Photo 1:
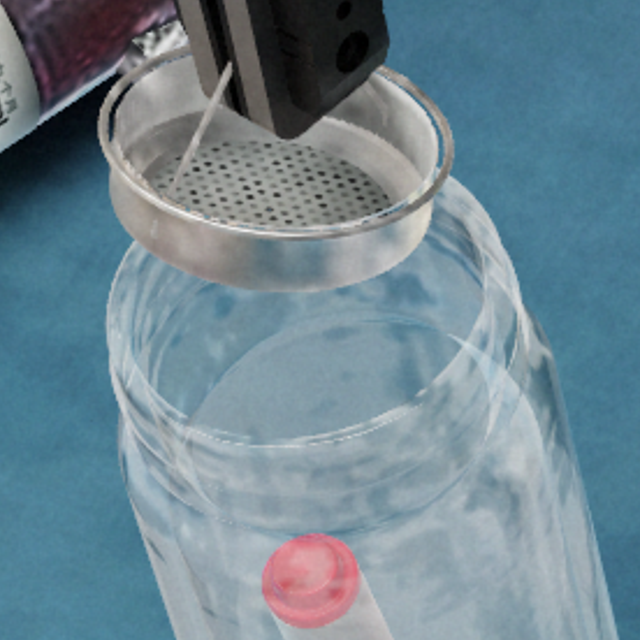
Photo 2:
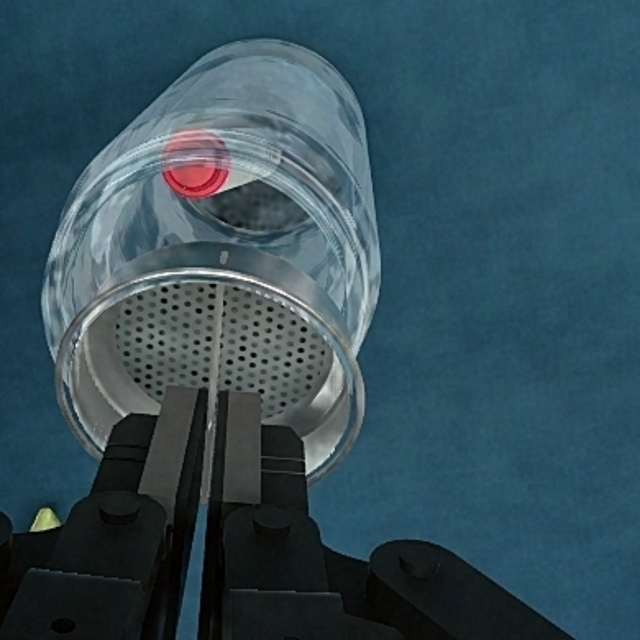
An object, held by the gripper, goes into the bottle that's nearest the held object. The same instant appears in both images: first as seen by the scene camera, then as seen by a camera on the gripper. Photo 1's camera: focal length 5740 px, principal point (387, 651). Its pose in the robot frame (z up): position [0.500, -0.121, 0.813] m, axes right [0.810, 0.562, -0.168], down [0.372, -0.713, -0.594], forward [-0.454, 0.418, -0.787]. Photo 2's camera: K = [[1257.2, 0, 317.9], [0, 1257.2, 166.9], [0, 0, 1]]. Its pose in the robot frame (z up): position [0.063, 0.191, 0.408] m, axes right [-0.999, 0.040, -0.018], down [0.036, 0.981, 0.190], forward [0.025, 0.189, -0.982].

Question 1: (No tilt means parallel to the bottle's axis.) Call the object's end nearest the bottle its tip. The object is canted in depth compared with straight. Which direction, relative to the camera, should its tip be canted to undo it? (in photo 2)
Away from the camera
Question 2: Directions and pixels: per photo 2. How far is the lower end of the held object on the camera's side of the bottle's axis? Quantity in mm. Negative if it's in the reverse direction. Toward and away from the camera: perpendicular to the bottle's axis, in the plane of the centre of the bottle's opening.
-0.2
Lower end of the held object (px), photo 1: (269, 212)
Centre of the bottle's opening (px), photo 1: (303, 292)
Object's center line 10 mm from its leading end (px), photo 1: (274, 154)
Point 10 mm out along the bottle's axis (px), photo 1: (291, 248)
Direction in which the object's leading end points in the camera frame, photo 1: [-0.09, 0.78, 0.62]
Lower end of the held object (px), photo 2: (219, 343)
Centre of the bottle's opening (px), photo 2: (202, 310)
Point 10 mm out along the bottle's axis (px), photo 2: (195, 327)
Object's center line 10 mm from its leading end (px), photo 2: (211, 382)
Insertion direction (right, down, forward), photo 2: [0.02, -0.19, 0.98]
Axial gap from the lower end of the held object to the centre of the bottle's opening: 13.7 mm
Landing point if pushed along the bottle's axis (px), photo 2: (227, 319)
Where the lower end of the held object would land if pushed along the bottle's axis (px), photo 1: (286, 273)
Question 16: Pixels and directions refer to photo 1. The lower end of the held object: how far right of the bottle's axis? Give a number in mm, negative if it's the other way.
-1.7
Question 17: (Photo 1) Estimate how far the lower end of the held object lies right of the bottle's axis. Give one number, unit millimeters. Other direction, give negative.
-1.7
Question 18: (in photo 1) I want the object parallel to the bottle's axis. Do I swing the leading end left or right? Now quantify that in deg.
Right, 17°
